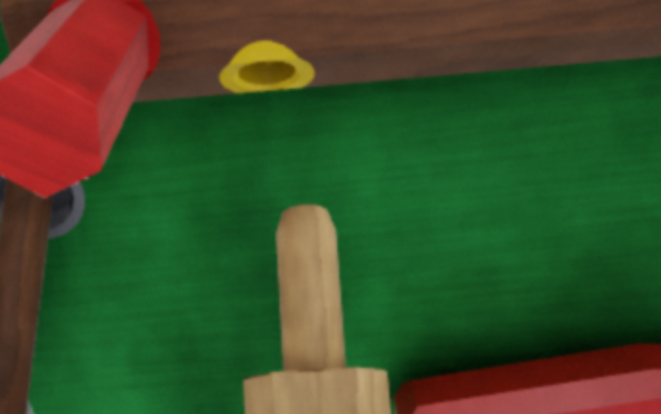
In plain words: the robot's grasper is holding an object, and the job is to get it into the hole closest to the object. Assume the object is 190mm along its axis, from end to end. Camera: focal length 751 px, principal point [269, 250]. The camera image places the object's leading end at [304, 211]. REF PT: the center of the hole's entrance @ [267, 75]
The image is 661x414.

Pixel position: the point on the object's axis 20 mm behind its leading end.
[313, 359]
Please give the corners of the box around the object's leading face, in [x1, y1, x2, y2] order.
[278, 202, 330, 219]
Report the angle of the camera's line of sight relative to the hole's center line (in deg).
65°
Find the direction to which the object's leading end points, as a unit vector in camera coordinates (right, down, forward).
[-0.05, -0.96, 0.27]
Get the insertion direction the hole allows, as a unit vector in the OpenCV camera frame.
[-0.05, -0.98, 0.20]
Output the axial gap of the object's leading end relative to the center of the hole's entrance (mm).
22 mm
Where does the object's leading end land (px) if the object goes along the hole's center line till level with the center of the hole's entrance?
[295, 60]
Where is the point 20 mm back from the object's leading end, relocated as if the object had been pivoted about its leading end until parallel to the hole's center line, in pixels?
[313, 359]
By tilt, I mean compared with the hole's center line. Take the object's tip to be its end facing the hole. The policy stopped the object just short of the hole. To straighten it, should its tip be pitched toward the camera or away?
Its tip should be pitched toward the camera.
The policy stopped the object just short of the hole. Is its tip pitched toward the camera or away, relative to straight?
Its tip is pitched away from the camera.
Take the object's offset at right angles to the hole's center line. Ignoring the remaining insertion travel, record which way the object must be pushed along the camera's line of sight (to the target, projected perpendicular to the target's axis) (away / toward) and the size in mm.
Away, 4 mm
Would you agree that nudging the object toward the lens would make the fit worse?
Yes
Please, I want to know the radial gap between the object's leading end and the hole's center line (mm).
6 mm
